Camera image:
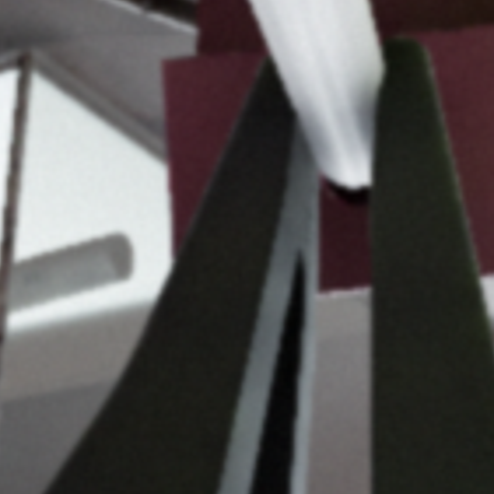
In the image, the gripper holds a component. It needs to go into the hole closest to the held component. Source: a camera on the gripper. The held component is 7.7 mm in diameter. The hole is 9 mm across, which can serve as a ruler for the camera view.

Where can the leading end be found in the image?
(356, 141)
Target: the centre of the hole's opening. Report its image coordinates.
(359, 159)
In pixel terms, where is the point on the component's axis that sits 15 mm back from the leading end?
(336, 82)
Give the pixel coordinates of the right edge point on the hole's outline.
(403, 159)
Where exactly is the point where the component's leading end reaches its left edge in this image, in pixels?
(311, 142)
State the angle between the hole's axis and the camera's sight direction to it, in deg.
2
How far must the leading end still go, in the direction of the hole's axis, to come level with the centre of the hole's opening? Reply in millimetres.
Unclear from nearly end-on: about 22 to 39 mm. A side view would help.
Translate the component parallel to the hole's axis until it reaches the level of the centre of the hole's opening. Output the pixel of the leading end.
(361, 154)
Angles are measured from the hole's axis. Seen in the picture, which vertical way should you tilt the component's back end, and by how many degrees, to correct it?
Down, 15°
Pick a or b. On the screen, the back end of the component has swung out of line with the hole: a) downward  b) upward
b
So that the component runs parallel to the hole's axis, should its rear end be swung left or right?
Right
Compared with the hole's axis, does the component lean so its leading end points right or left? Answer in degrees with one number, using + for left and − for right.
-5
